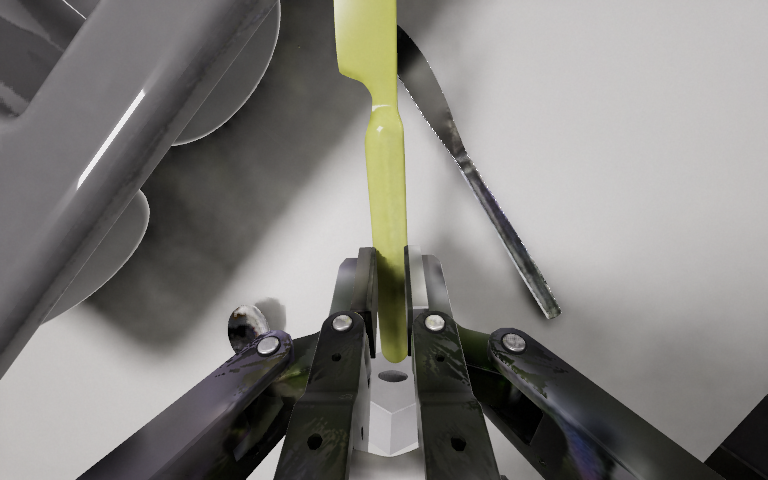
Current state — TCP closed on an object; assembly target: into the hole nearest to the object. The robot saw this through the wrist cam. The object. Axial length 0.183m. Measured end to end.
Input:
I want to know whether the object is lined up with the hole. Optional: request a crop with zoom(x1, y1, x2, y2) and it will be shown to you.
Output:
zoom(310, 230, 520, 440)
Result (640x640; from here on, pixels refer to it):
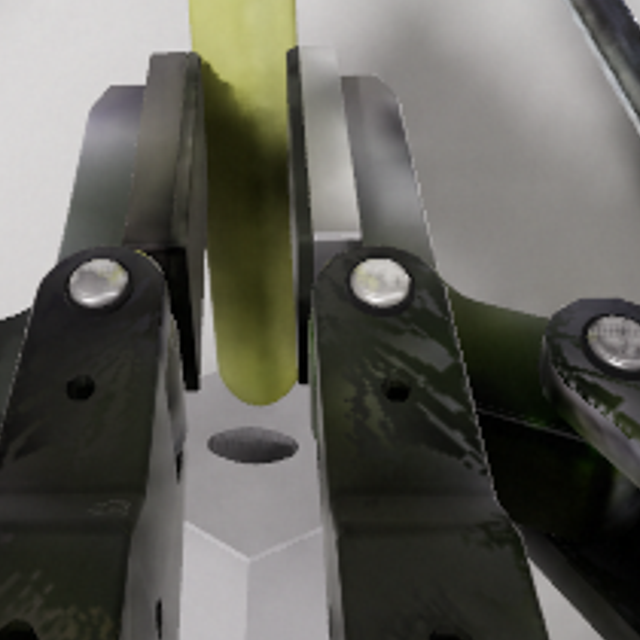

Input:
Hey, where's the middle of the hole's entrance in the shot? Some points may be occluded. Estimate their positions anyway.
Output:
[252, 445]

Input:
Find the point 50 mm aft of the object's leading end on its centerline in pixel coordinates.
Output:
[246, 104]

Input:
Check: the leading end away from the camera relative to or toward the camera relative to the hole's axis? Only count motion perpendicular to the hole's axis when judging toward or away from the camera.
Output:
toward

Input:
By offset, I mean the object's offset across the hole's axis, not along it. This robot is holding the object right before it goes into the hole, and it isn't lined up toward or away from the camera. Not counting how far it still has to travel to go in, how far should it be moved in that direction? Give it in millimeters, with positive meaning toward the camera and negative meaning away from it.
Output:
-9.3 mm

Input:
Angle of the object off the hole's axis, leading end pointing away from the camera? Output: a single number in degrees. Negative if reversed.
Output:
3

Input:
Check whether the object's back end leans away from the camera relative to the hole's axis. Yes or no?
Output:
no

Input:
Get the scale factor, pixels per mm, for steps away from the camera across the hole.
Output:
4.5

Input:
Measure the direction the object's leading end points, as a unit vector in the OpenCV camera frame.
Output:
[0.05, 0.92, 0.39]

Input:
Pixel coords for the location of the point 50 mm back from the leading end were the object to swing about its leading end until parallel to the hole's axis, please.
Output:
[274, 95]

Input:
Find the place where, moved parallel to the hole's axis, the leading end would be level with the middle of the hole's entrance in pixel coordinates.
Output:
[255, 489]

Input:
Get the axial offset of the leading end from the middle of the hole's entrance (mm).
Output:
20.1 mm

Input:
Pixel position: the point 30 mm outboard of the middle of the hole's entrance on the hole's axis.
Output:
[259, 299]

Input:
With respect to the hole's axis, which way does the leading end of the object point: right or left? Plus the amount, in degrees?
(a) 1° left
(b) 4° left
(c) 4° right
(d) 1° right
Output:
c

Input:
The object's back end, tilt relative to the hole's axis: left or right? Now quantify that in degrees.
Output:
left, 4°
